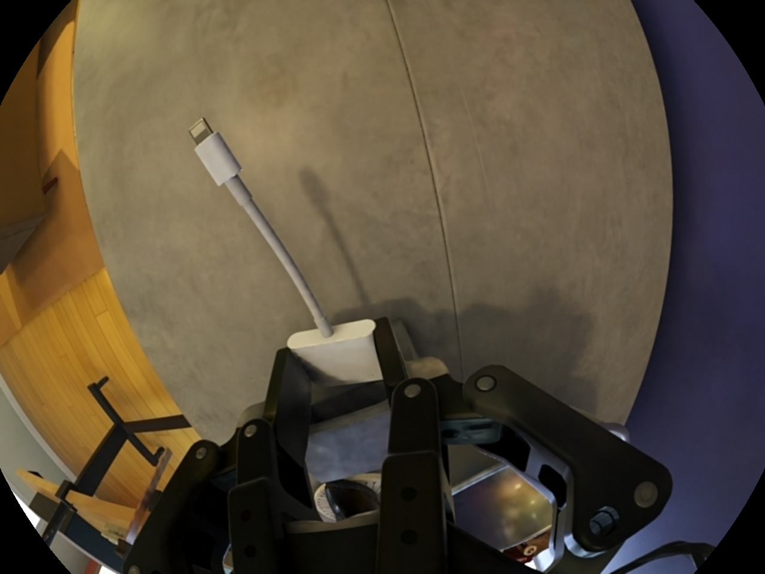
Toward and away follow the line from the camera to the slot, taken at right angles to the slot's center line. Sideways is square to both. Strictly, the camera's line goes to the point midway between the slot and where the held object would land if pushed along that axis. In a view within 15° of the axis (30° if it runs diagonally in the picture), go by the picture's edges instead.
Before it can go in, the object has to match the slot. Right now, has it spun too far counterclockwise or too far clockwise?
clockwise
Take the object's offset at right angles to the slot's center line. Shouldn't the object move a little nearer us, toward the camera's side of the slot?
Yes
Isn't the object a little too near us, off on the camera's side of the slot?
No
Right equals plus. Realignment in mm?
-9 mm
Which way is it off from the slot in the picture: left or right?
Right
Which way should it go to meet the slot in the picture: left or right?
Left
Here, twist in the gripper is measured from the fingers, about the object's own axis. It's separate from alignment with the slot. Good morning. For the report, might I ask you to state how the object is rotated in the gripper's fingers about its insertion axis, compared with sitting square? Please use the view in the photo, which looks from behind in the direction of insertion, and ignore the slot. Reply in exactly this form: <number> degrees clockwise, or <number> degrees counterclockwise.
11 degrees clockwise
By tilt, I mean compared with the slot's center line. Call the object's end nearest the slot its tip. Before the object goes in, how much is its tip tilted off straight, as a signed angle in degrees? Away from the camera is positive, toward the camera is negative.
+15°
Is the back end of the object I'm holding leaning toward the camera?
Yes.
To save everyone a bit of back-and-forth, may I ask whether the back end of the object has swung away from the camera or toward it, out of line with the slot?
Toward
